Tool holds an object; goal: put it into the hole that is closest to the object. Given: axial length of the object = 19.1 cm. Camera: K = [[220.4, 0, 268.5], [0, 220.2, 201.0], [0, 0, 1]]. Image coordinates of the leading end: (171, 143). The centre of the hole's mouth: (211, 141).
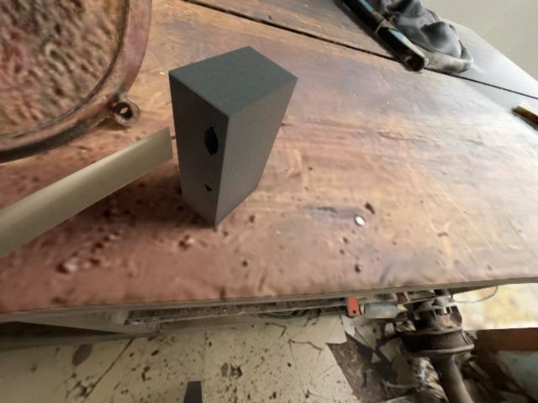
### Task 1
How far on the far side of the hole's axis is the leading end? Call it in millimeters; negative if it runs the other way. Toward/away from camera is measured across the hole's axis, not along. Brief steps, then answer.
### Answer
Leading end at (171, 143), hole at (211, 141)
Gap along the axis ≈ 12.7 mm
Pushed straight in, it lands at (201, 126)
Its miss has a component of 0.2 px farther from the camera
Scale that way ≈ 1.56 px/mm
Offset = 0.2 / 1.56 = 0.1 mm
Answer: +0.1

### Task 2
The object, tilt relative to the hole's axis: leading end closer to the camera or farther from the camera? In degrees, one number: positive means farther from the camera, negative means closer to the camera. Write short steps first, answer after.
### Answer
If it were straight, the object would be seen about 65° from end-on
It's seen about 66° from end-on
Its back end leans 66 - 65 = 1° farther from the camera, so its leading end points closer to the camera
Answer: -1

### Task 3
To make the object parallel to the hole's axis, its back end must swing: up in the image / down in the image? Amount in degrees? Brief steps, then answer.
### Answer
Leading end at (171, 143)
30 mm back along its center line: (63, 200)
If it were straight, that would be at (64, 201)
The difference has a component of 1.4 px up in the image
At about 4.93 px/mm, that's 1.4 / 4.93 = 0.3 mm
Its back end leans asin(0.3 / 30) = 1° that way, so its leading end points down in the image
Answer: 1° down

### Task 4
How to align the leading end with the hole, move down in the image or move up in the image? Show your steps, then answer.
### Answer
Leading end at (171, 143), hole at (211, 141)
Gap along the axis ≈ 12.7 mm
Pushed straight in, it lands at (201, 126)
Its miss has a component of 17.7 px up in the image
Scale that way ≈ 3.12 px/mm
Offset = 17.7 / 3.12 = 5.7 mm
Answer: Down
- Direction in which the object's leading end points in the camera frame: [0.58, -0.59, 0.57]
